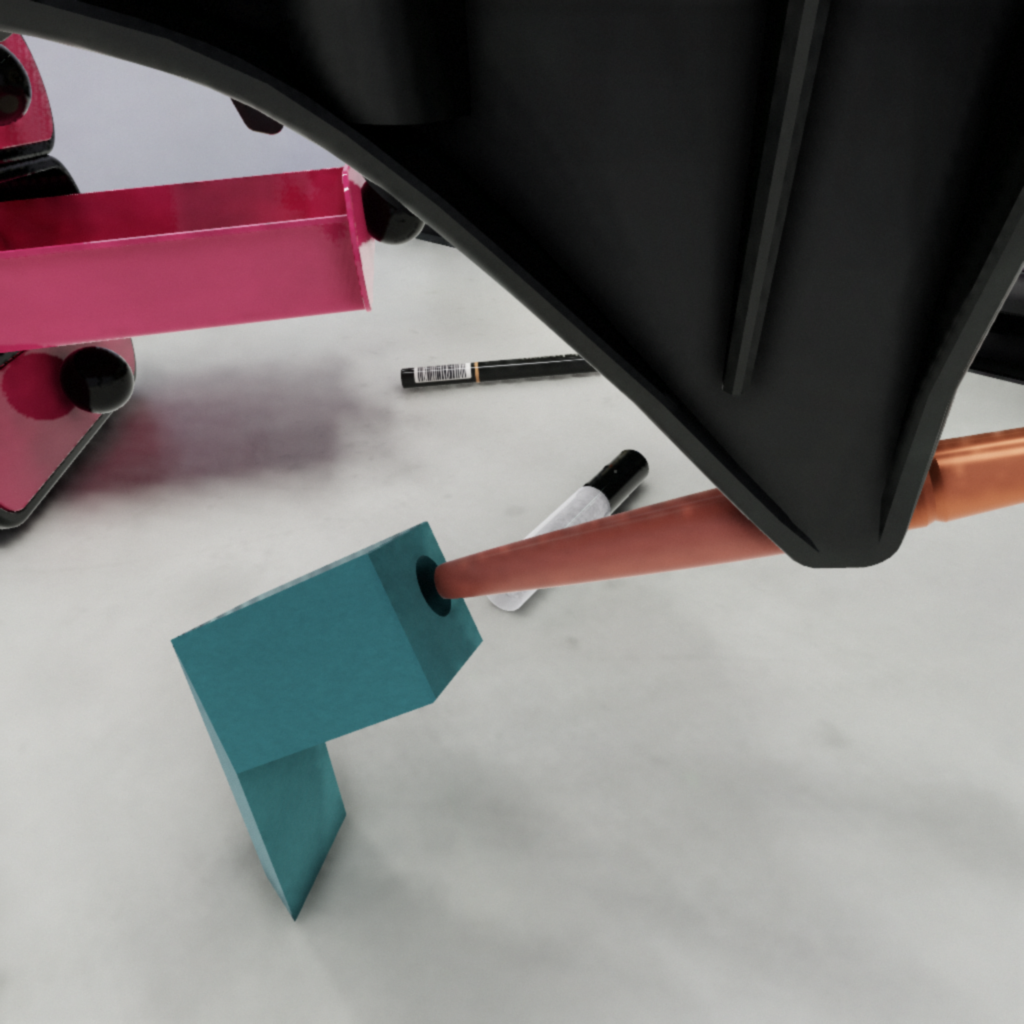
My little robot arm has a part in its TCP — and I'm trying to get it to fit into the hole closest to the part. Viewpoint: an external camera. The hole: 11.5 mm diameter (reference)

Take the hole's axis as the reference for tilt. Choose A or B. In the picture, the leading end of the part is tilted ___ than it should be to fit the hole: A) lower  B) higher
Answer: B

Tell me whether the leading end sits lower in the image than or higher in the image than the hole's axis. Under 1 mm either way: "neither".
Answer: neither

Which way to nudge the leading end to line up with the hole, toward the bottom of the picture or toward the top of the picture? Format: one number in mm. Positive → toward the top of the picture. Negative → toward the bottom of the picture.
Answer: -0.2

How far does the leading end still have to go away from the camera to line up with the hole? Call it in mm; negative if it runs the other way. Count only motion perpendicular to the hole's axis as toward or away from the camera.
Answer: -0.3

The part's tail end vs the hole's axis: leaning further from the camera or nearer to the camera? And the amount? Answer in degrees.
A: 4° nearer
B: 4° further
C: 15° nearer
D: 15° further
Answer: A

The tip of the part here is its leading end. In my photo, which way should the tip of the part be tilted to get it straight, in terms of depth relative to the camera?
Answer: Toward the camera
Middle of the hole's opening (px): (433, 585)
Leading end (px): (438, 582)
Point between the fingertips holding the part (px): (771, 519)
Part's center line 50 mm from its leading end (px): (724, 525)
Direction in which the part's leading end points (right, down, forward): [-0.91, 0.21, 0.36]
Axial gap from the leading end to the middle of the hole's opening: 0.8 mm
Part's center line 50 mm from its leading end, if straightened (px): (708, 470)
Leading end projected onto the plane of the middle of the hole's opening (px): (434, 584)
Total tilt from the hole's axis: 11°
